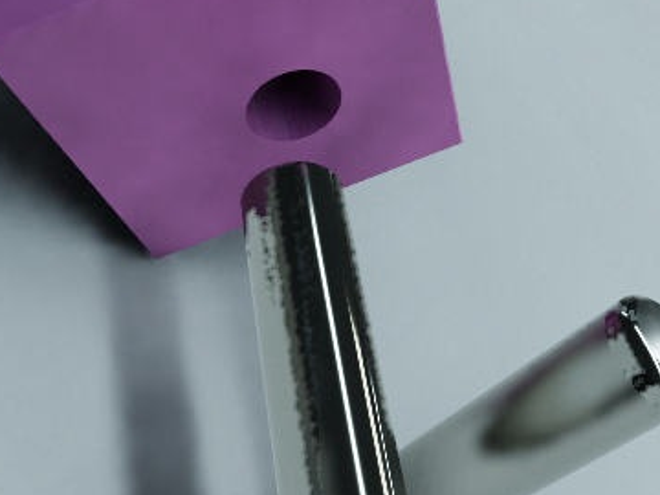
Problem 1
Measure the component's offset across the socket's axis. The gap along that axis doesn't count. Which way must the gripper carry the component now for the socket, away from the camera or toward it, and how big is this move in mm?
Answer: Away from the camera, 4.6 mm.
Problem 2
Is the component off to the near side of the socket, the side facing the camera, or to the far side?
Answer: near
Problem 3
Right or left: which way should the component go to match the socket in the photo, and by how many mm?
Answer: Right, 3.3 mm
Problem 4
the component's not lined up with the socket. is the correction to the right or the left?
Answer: to the right
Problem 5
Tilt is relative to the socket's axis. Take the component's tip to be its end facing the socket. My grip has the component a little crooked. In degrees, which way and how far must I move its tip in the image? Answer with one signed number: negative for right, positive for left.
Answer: 6°
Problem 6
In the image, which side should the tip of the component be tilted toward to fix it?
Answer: Left
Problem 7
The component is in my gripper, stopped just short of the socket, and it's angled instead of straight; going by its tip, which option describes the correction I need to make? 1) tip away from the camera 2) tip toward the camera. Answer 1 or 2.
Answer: 2
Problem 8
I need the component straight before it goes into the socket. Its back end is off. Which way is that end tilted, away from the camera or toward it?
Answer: Toward the camera.
